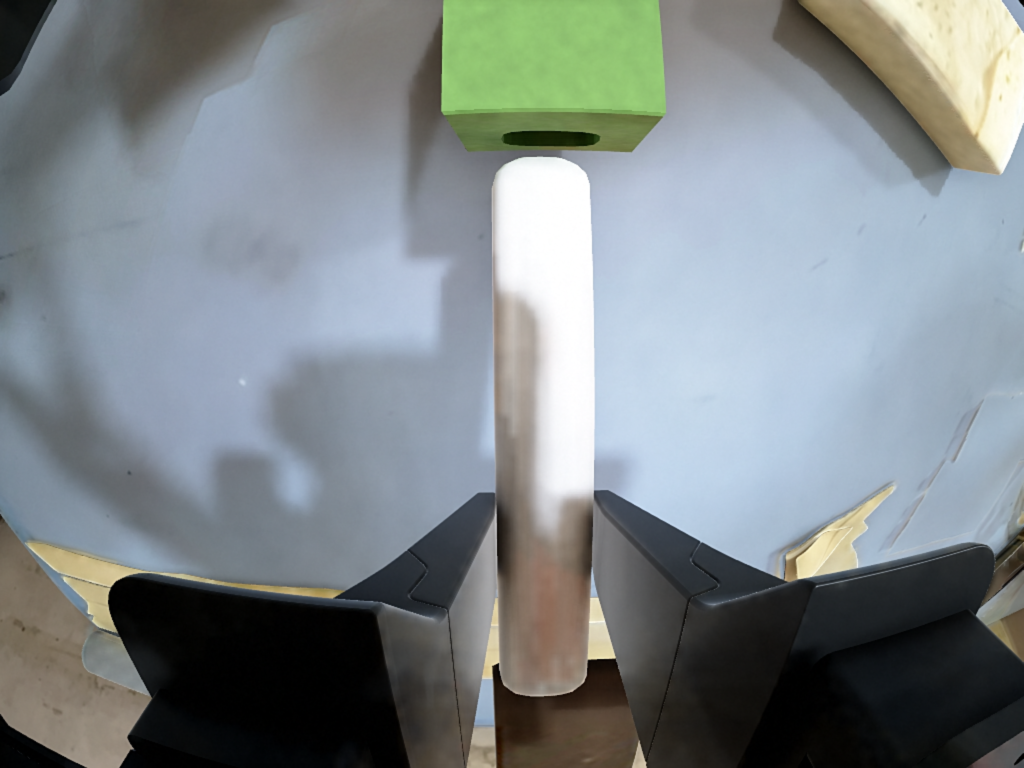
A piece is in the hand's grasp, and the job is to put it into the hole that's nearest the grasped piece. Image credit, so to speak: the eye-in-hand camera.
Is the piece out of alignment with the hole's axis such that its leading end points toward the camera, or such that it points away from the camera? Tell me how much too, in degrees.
11 degrees away
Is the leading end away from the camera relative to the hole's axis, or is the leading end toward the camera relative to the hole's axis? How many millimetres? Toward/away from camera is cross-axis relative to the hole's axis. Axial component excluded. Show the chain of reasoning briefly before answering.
Leading end at [539, 159], hole at [550, 139]
Gap along the axis ≈ 4.6 mm
Pushed straight in, it lands at [539, 138]
Its miss has a component of 0.6 px toward the camera
Scale that way ≈ 1.09 px/mm
Offset = 0.6 / 1.09 = 0.6 mm
=> 0.6 mm toward
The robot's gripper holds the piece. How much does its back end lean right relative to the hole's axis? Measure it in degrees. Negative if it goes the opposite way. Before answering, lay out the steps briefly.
Leading end at [539, 159]
50 mm back along its center line: [543, 400]
If it were straight, that would be at [540, 393]
The difference has a component of 3.5 px right
At about 4.8 px/mm, that's 3.5 / 4.8 = 0.7 mm
Its back end leans asin(0.7 / 50) = 1° that way, so its leading end points left
=> 1
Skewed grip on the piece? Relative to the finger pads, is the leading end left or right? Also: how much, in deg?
0 degrees
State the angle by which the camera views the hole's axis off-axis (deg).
76
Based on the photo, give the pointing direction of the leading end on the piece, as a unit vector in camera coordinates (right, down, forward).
[-0.01, -1.00, -0.05]
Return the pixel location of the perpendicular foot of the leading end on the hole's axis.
[550, 159]
